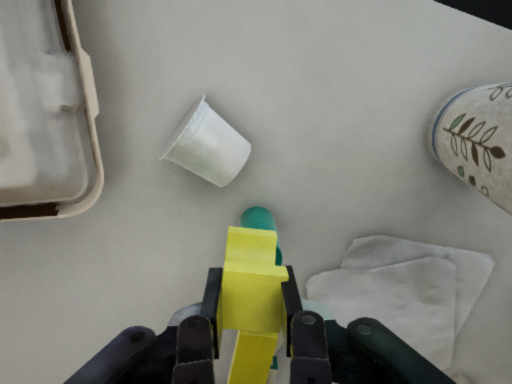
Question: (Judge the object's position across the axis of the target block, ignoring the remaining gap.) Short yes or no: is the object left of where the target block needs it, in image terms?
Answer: Yes
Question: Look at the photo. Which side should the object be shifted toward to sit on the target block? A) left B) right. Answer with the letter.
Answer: B
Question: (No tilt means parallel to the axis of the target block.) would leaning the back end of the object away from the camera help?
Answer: yes
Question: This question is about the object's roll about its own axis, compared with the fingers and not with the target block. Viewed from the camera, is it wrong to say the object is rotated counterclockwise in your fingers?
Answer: Yes
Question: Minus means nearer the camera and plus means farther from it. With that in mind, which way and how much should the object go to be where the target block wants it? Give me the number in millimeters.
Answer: +8.2 mm
